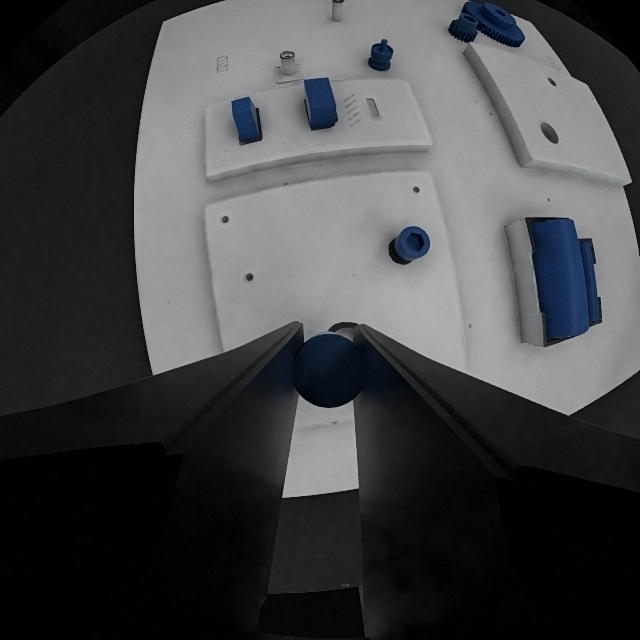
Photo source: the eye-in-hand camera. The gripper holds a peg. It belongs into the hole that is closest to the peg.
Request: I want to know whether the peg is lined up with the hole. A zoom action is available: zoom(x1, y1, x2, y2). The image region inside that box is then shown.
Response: zoom(250, 300, 370, 420)
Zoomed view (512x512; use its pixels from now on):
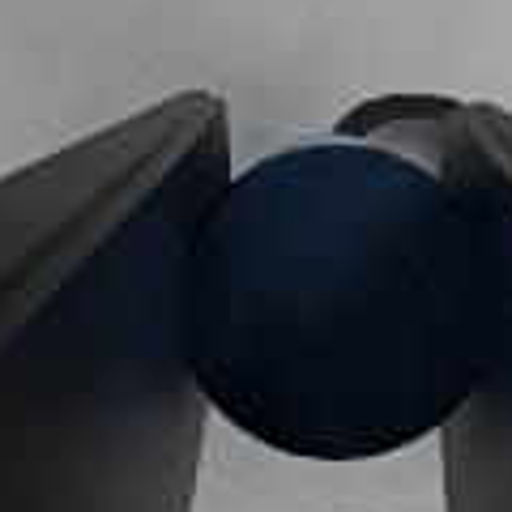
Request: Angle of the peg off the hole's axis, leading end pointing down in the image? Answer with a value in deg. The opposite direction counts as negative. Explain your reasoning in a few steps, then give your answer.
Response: Leading end at [328, 221]
30 mm back along its center line: [332, 261]
If it were straight, that would be at [338, 292]
The difference has a component of 31.3 px up in the image
At about 14.83 px/mm, that's 31.3 / 14.83 = 2.1 mm
Its tail end leans asin(2.1 / 30) = 4° that way, so its leading end points down in the image
Final answer: +4
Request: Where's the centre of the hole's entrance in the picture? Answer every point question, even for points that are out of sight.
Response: [415, 201]
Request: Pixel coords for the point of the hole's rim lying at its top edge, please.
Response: [416, 117]
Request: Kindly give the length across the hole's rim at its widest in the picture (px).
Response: 169 px
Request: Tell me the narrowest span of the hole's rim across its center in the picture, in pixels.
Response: 164 px
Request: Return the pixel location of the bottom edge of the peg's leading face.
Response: [328, 308]
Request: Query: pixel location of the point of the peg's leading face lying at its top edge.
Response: [328, 133]
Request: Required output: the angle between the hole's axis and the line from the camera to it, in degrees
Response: 10 degrees
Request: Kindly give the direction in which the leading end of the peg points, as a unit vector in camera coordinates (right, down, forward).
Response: [0.02, 0.03, 1.00]
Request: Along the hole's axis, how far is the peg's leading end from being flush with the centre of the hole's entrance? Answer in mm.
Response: Hard to tell from nearly end-on: roughly 7 to 21 mm. A side view would help.
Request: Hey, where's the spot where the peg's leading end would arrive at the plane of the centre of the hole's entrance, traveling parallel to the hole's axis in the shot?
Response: [326, 201]
